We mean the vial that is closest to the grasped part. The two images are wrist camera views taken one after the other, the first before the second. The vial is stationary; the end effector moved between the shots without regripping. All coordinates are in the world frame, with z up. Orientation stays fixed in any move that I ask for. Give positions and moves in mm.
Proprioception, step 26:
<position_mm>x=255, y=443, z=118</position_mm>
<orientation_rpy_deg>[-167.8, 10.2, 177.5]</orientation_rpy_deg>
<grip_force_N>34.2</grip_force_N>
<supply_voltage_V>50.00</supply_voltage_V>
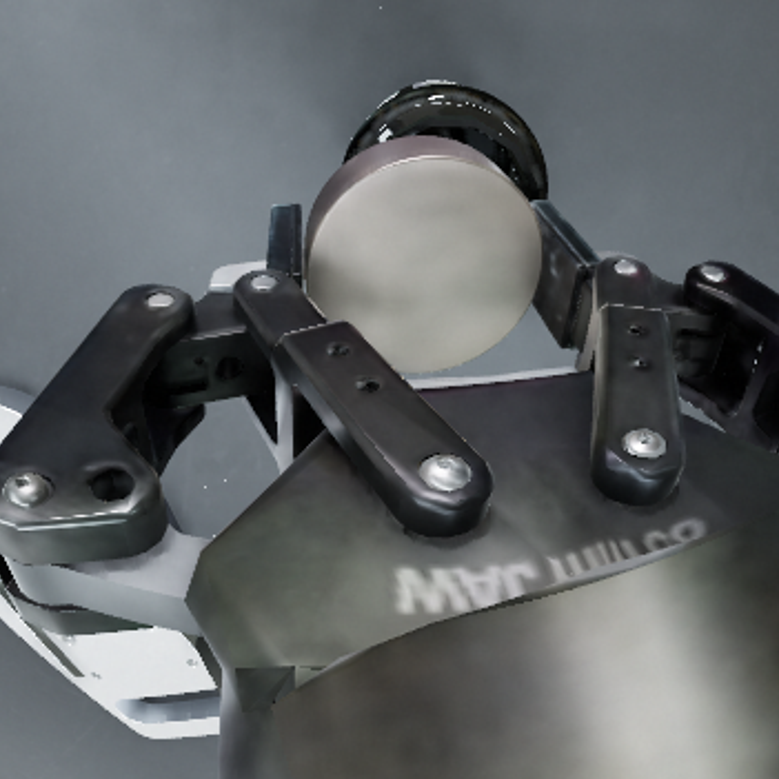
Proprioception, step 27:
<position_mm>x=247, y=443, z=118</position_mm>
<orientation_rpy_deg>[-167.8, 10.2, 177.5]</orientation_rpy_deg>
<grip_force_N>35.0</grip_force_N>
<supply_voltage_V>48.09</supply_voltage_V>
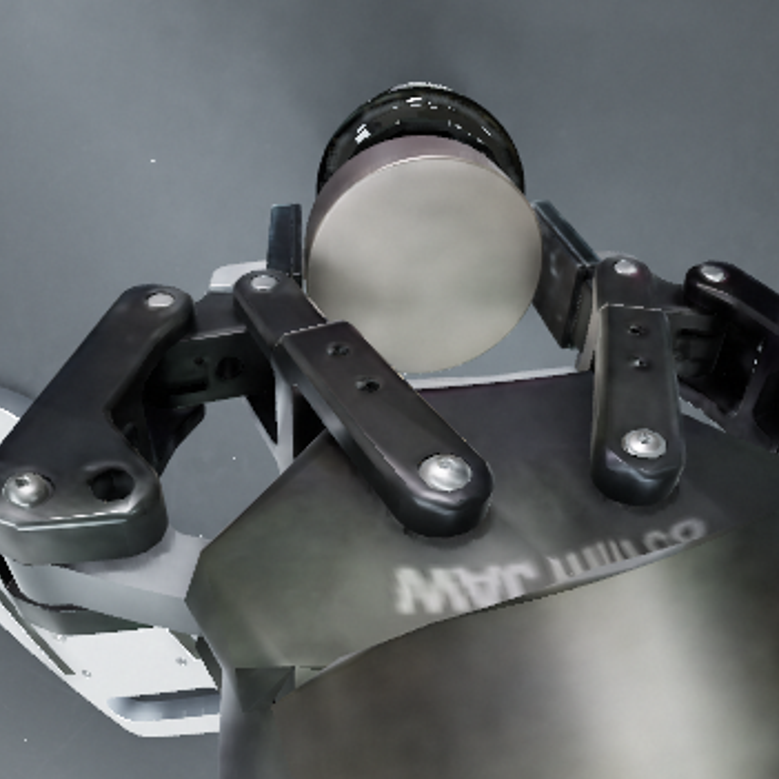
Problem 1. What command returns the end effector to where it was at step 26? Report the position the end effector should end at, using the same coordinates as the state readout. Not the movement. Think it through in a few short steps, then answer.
Now at x=247, y=443, z=118
Move by x=8, y=0, z=0
x: 247 + 8 = 255
y: 443 + 0 = 443
z: 118 + 0 = 118
Final answer: x=255, y=443, z=118
